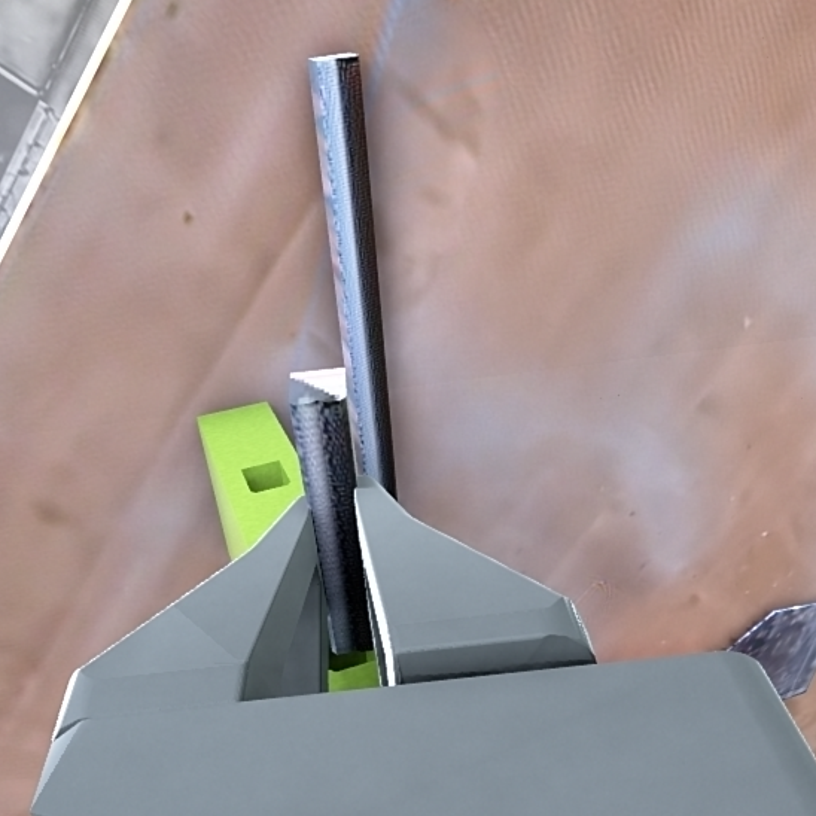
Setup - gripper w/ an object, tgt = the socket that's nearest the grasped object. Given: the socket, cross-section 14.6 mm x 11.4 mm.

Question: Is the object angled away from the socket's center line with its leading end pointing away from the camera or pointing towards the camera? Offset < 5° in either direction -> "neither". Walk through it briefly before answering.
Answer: If it were straight, the object would be seen about 48° from end-on
It's seen about 47° from end-on
Its back end leans 48 - 47 = 1° towards the camera, so its leading end points away from the camera
So: neither
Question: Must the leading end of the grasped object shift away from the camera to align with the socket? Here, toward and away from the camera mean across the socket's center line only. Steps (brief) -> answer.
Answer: Leading end at (354, 633), socket at (346, 643)
Gap along the axis ≈ 1.2 mm
Pushed straight in, it lands at (354, 637)
Its miss has a component of 4.9 px away from the camera
Scale that way ≈ 3.22 px/mm
Offset = 4.9 / 3.22 = 1.5 mm
So: no
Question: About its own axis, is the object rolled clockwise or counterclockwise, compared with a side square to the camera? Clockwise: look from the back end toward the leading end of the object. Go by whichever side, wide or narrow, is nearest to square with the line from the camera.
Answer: clockwise
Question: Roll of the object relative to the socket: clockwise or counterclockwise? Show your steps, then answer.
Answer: Across its leading end, its midline runs from (332, 635) to (375, 630)
Matched to the socket, that would run from (333, 639) to (374, 626)
So it's rolled about 16° clockwise
So: clockwise
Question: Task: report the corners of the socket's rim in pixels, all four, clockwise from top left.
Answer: (311, 629), (361, 614), (384, 657), (330, 673)
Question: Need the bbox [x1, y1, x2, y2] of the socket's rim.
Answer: [311, 614, 384, 673]
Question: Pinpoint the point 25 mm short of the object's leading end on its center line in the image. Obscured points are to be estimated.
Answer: (340, 537)
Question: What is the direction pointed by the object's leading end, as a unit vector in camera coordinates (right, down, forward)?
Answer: [0.08, 0.78, 0.62]
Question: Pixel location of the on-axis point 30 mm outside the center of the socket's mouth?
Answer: (329, 524)
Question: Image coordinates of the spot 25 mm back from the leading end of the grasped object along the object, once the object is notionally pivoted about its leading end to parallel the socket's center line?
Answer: (341, 535)
